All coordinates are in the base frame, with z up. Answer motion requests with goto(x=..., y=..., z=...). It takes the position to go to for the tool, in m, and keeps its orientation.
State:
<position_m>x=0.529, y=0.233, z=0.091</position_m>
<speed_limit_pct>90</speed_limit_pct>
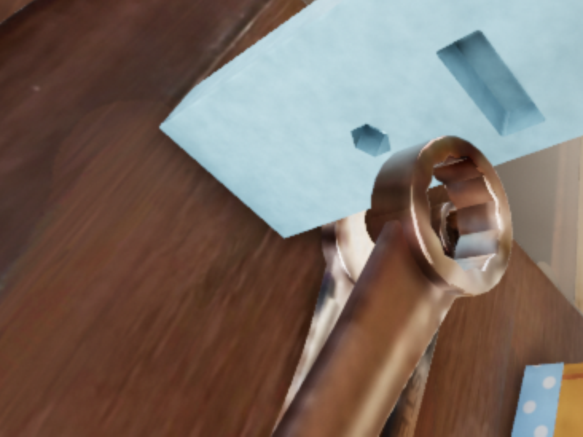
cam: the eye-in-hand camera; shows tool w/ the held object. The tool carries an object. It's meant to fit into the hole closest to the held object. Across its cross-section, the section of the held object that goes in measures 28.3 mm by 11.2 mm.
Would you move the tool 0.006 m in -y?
goto(x=0.529, y=0.227, z=0.091)
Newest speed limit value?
90%
